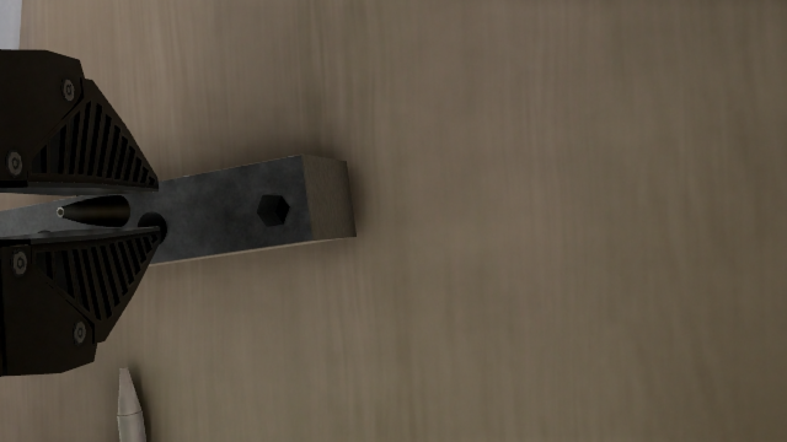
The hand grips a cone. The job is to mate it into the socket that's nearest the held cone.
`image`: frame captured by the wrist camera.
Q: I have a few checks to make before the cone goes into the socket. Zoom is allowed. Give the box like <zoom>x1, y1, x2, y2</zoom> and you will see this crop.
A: <zoom>30, 150, 180, 300</zoom>
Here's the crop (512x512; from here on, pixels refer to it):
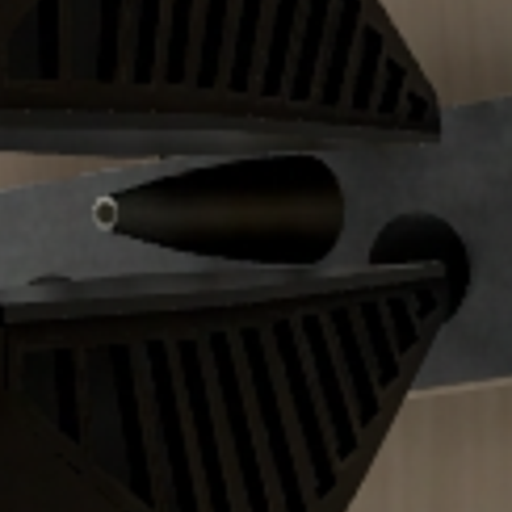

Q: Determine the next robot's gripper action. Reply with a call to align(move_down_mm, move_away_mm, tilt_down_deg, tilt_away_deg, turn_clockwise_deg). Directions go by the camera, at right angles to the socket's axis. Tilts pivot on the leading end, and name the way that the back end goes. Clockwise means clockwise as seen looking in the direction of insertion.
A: align(5.6, 0.3, -1, -5, 0)

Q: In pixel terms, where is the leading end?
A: [302, 209]

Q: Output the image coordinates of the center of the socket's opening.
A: [417, 271]

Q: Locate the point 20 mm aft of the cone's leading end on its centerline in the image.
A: [106, 213]

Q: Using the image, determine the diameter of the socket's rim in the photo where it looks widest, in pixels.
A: 121 px

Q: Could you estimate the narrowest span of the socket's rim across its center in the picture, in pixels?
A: 101 px

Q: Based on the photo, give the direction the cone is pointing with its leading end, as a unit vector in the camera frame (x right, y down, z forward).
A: [0.40, -0.03, 0.92]

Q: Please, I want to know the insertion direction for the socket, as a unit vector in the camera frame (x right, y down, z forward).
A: [0.32, -0.01, 0.95]

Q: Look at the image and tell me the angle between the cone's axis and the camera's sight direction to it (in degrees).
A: 45°

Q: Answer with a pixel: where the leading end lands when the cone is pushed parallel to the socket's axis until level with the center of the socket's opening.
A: [419, 209]
